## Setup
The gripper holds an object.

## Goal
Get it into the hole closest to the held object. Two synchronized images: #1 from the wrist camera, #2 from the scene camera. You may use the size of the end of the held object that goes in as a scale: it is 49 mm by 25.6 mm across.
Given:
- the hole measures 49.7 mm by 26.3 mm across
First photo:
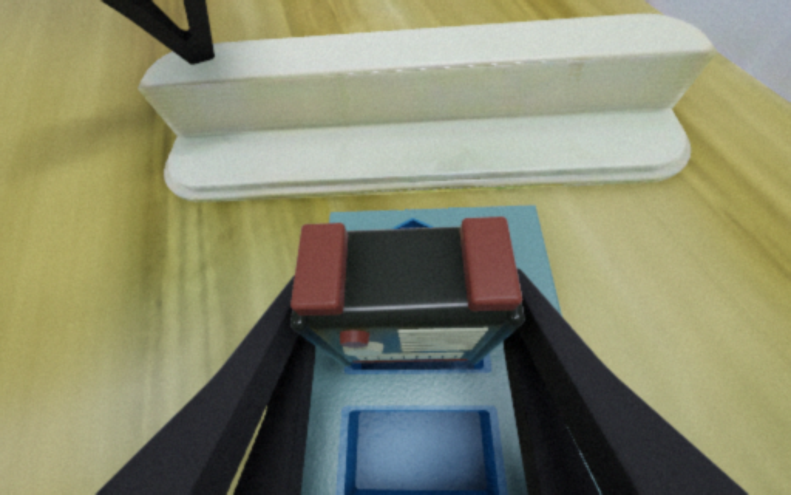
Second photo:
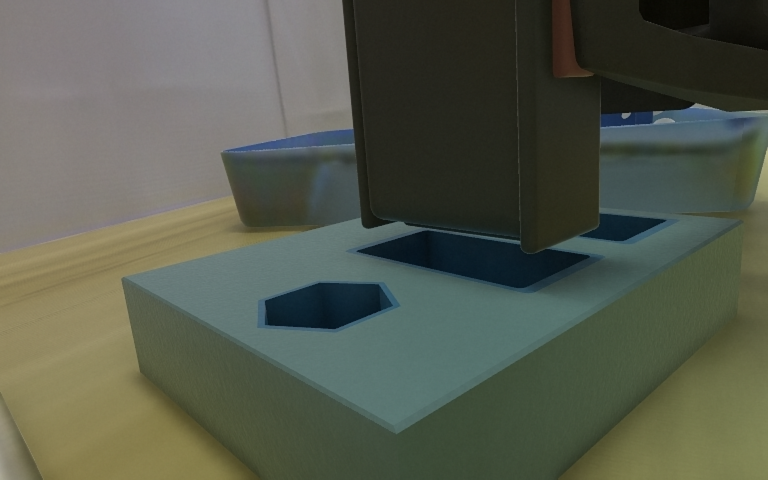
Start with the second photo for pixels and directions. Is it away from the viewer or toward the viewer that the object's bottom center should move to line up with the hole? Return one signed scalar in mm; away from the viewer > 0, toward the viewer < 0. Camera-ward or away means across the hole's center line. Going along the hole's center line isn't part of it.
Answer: +1.7
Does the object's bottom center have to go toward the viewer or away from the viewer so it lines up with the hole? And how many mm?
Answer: Away, 1.7 mm
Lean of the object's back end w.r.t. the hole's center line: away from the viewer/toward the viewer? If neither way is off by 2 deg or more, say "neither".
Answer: neither
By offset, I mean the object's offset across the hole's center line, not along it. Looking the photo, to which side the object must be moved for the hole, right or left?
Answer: Left
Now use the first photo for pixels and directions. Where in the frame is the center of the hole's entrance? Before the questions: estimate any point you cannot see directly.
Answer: (416, 334)
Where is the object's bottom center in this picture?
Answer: (409, 330)
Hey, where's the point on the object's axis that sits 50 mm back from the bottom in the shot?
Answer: (405, 283)
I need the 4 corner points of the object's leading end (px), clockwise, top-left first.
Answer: (348, 301), (469, 297), (477, 363), (344, 366)
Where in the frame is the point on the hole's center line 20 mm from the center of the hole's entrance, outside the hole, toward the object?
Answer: (415, 320)
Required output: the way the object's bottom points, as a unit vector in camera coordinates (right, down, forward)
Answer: [0.06, 0.46, 0.89]
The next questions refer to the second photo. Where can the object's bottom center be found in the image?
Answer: (471, 233)
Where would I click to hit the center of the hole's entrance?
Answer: (464, 253)
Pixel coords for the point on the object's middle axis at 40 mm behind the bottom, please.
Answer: (463, 49)
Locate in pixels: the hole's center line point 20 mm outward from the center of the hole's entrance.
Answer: (460, 168)
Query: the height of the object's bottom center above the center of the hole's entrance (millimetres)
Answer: 5.2 mm
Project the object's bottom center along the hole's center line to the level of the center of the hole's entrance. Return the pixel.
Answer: (472, 255)
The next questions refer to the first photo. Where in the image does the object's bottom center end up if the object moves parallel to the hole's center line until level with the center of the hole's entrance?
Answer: (409, 334)
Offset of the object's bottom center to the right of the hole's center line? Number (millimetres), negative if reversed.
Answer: -2.6
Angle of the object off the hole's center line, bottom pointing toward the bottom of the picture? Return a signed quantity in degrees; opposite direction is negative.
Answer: -1
